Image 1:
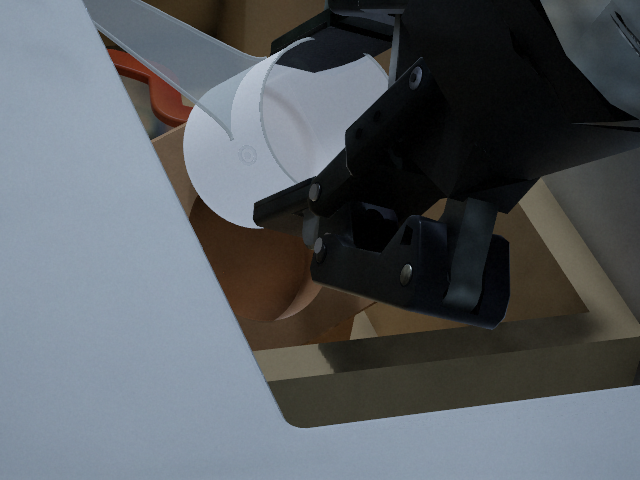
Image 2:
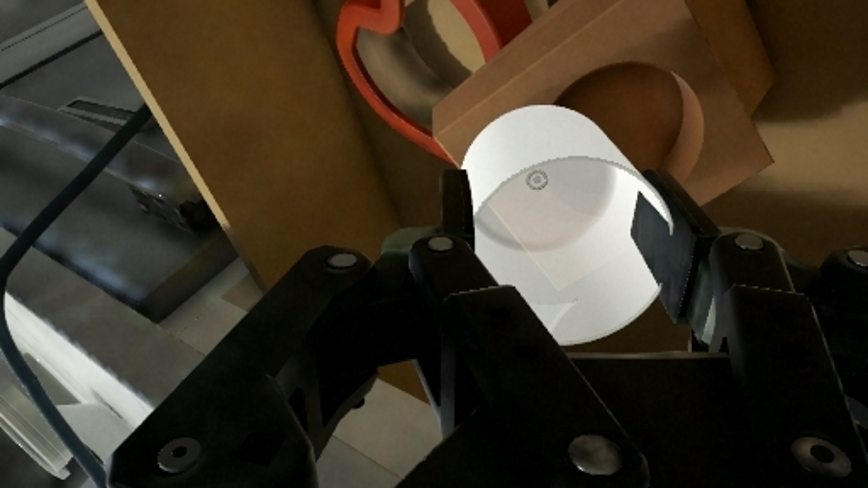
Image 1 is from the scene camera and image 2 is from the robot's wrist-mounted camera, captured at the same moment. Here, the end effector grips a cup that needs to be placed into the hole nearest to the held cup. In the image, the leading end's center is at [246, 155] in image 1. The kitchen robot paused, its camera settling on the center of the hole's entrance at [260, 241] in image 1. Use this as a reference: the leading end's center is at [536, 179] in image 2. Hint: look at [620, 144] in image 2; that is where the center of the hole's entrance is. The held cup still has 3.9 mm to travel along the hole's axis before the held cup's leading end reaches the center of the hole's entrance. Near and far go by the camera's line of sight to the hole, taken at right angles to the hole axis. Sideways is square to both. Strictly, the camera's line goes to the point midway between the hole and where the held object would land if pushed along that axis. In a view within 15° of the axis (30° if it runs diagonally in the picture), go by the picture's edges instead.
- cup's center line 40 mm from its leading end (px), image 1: [317, 125]
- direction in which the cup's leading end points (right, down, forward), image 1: [-0.52, 0.18, 0.83]
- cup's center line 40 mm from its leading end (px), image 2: [561, 240]
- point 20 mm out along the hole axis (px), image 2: [639, 172]
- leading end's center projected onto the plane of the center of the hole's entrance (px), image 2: [534, 173]
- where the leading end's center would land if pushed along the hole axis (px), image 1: [240, 158]
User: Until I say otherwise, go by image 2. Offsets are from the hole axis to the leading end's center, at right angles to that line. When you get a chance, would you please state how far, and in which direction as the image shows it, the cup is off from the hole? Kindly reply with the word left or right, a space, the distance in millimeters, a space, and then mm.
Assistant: left 25.1 mm
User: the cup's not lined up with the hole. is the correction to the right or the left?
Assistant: to the right
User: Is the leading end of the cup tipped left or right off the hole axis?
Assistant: left
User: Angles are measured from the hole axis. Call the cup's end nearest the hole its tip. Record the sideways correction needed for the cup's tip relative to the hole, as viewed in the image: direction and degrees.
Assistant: Right, 2°
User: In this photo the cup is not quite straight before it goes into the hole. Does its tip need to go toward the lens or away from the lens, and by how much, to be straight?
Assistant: Toward the lens, 3°
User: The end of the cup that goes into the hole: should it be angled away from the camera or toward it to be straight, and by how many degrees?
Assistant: Toward the camera, 3°
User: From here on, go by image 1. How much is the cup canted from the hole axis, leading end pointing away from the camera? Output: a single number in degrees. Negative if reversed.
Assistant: -3
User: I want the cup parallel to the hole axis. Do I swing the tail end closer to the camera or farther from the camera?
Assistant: closer
